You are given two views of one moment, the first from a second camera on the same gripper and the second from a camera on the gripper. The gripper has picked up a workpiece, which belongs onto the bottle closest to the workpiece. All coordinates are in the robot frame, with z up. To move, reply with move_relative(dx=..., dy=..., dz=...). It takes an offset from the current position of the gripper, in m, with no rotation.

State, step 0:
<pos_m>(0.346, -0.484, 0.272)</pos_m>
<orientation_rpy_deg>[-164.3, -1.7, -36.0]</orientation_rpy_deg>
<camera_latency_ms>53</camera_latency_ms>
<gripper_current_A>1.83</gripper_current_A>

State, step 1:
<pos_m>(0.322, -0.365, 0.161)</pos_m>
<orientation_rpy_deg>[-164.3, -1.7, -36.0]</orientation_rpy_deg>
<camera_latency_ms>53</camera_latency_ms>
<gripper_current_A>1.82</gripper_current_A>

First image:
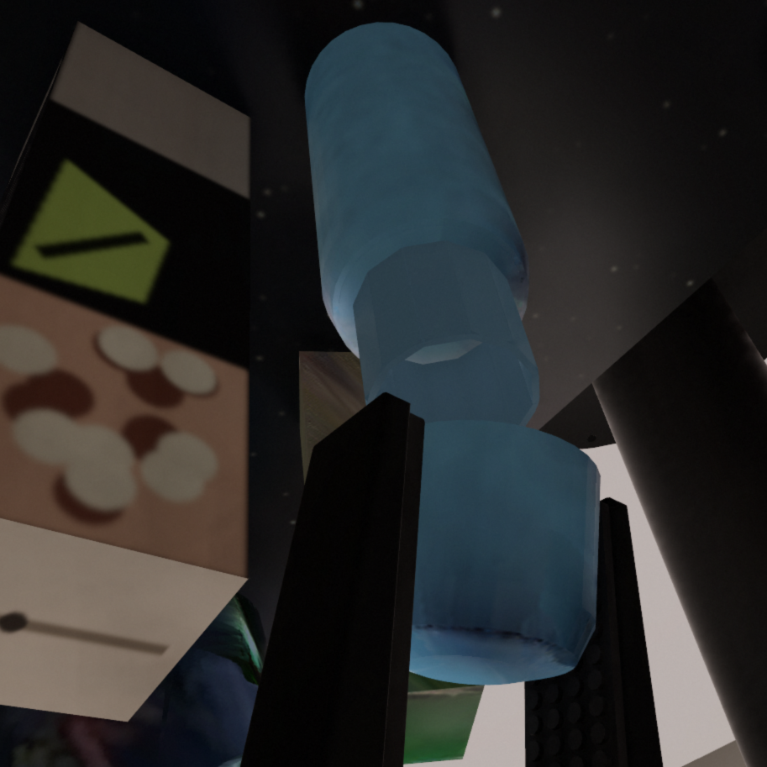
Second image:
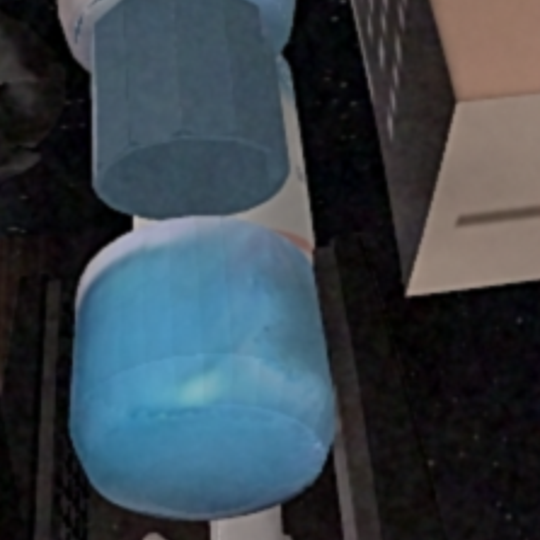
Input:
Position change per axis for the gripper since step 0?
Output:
(-0.024, 0.119, -0.111)
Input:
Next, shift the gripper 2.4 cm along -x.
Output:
move_relative(dx=-0.024, dy=0.000, dz=0.000)
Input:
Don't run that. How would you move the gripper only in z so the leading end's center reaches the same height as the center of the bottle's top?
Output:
move_relative(dx=0.000, dy=0.000, dz=-0.020)
